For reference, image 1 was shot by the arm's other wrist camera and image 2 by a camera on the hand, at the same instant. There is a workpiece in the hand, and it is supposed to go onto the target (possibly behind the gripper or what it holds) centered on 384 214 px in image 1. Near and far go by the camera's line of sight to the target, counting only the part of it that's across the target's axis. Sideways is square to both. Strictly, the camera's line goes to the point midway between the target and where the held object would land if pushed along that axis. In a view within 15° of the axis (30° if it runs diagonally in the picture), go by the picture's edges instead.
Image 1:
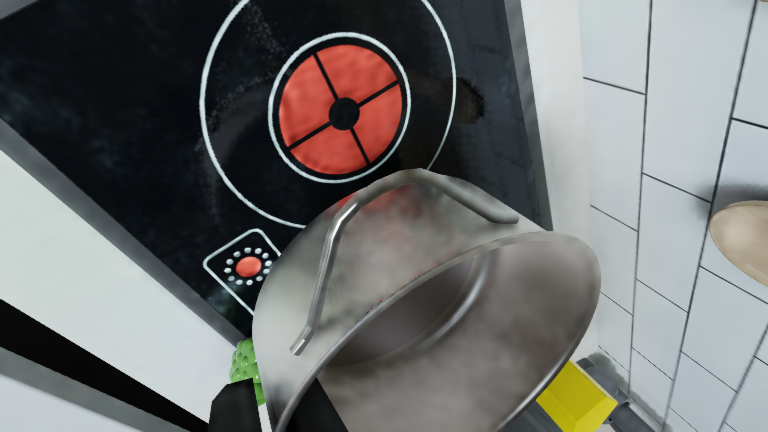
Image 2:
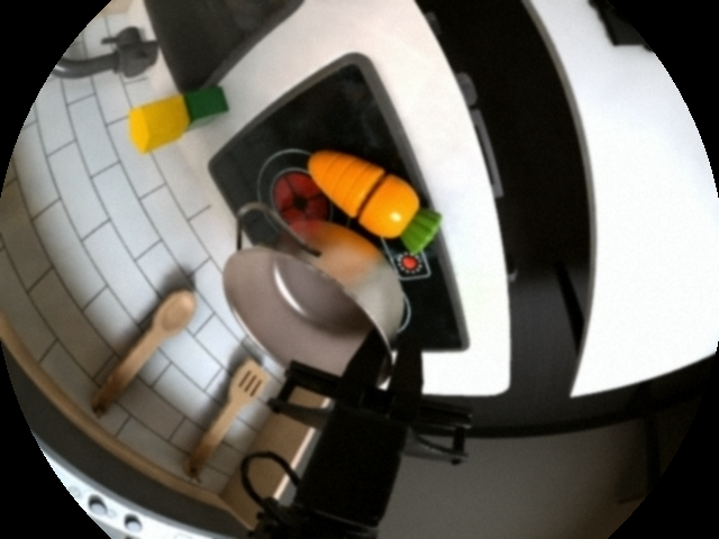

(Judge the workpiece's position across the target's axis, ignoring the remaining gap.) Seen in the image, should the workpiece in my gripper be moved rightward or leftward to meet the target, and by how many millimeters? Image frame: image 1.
Rightward, 20.4 mm
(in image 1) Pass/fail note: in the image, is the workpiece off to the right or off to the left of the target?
Off to the left
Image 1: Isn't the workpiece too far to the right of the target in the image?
No
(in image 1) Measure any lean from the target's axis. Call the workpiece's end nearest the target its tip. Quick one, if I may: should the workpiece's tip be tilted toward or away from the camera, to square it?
Away
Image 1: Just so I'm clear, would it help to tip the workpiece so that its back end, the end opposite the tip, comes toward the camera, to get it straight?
Yes
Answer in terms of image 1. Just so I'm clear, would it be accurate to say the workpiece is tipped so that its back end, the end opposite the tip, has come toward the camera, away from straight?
No
